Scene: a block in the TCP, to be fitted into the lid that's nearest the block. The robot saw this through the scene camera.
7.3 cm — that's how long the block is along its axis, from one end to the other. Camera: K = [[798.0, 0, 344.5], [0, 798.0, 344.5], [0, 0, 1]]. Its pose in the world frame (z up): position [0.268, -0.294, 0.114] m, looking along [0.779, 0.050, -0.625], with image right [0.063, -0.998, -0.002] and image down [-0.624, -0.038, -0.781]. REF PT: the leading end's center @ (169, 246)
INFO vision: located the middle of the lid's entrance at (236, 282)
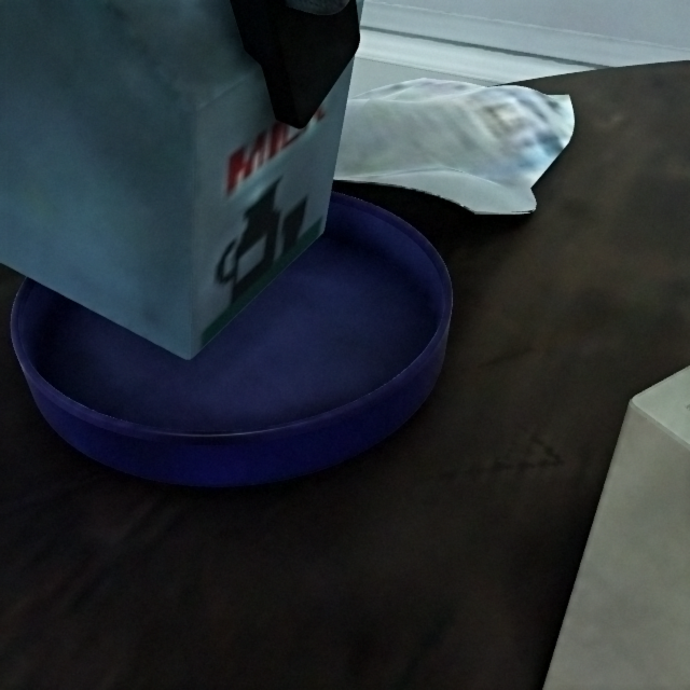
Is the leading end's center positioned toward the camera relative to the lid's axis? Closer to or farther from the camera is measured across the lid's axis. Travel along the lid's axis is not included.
No
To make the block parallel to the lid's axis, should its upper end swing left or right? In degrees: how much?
5° left
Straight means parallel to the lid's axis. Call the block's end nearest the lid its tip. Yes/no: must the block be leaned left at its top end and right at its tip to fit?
yes
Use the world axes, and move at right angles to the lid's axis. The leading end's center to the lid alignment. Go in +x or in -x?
-x
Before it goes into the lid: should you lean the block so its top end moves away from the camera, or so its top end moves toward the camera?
away
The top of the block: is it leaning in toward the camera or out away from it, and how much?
In toward the camera, 9 degrees
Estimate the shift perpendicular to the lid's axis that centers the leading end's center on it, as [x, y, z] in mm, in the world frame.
[-2.6, -14.3, 0.0]
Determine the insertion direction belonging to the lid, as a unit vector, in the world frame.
[0.00, 0.00, -1.00]
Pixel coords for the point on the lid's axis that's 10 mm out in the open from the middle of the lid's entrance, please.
(232, 243)
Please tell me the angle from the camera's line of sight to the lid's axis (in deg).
56
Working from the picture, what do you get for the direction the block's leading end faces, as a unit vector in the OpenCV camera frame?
[-0.12, 0.69, 0.71]
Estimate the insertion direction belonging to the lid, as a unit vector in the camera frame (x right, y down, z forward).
[0.00, 0.78, 0.62]
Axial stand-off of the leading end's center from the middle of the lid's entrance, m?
0.0070 m
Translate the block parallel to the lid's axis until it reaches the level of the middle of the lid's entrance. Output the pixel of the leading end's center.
(174, 273)
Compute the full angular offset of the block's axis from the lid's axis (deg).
10
